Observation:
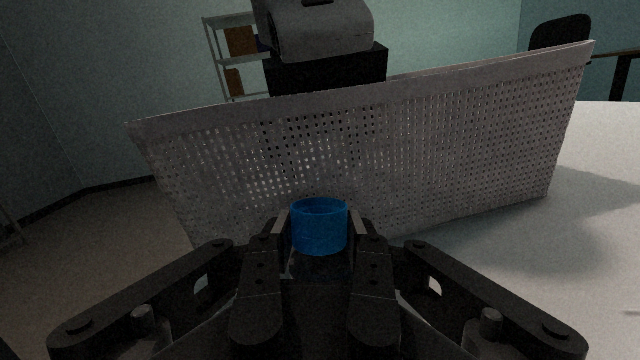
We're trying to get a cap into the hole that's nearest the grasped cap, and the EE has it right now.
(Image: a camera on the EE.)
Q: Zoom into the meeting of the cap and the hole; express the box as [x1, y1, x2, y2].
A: [270, 200, 400, 330]
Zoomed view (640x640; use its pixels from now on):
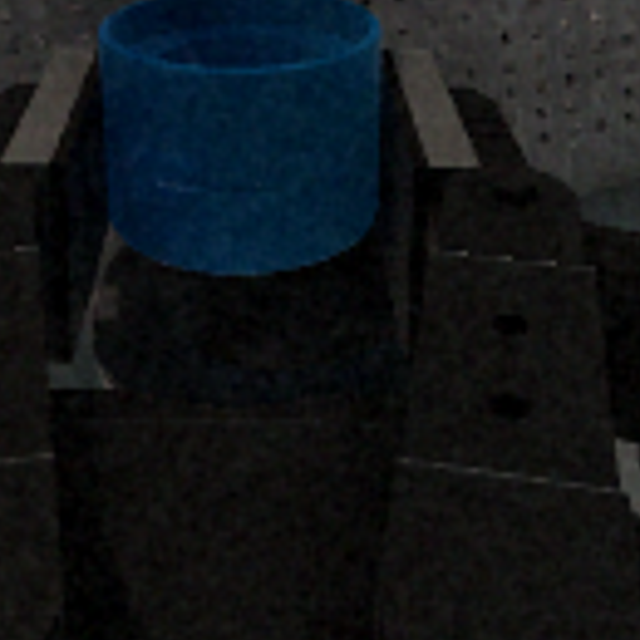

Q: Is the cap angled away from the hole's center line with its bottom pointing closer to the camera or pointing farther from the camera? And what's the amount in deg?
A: Closer, 9 degrees

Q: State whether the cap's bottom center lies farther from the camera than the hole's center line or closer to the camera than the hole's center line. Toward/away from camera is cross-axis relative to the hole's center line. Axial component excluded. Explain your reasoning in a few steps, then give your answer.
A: Bottom at (244, 213), hole at (303, 273)
Gap along the axis ≈ 13.3 mm
Pushed straight in, it lands at (262, 300)
Its miss has a component of 18.3 px closer to the camera
Scale that way ≈ 5.03 px/mm
Offset = 18.3 / 5.03 = 3.6 mm
Answer: Closer

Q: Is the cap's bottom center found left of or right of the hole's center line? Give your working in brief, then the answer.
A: Bottom at (244, 213), hole at (303, 273)
Gap along the axis ≈ 13.3 mm
Pushed straight in, it lands at (262, 300)
Its miss has a component of 45.4 px left
Scale that way ≈ 7.78 px/mm
Offset = 45.4 / 7.78 = 5.8 mm
Answer: Left
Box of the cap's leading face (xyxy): [109, 159, 375, 280]
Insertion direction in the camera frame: [0.17, 0.92, 0.35]
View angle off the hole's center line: 52 degrees
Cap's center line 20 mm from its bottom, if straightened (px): (216, 71)
